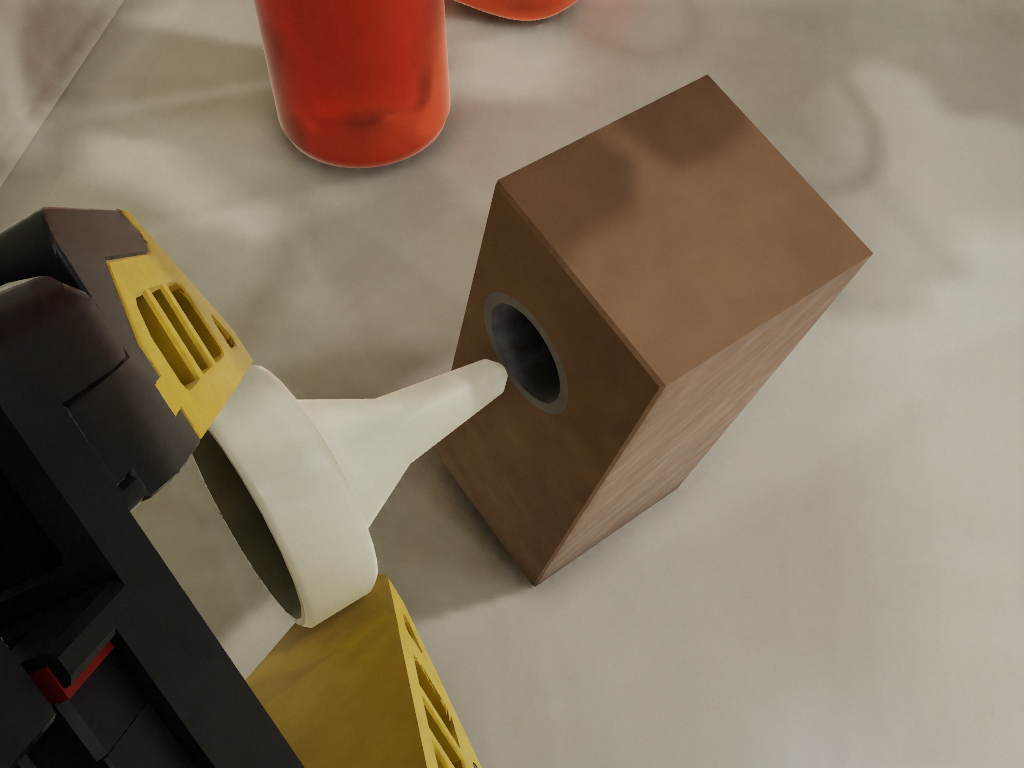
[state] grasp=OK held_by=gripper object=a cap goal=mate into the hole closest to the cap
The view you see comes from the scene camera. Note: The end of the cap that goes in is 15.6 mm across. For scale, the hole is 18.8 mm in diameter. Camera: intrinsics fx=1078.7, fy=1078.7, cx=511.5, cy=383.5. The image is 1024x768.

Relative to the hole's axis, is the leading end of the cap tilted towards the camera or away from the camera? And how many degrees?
away, 1 degree

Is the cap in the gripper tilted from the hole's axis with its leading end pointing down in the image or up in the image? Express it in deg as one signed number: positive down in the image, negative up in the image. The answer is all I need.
1

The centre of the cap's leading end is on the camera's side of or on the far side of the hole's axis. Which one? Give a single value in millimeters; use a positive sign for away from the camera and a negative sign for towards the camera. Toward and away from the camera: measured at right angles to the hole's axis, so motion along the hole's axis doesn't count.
4
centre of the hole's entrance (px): [524, 353]
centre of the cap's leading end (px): [502, 370]
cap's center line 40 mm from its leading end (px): [294, 485]
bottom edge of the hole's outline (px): [553, 402]
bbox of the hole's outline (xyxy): [491, 303, 559, 402]
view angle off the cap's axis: 67 degrees
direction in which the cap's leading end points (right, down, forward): [0.80, -0.45, 0.40]
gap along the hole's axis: 3 mm
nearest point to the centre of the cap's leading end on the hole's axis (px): [508, 363]
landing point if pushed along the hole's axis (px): [518, 361]
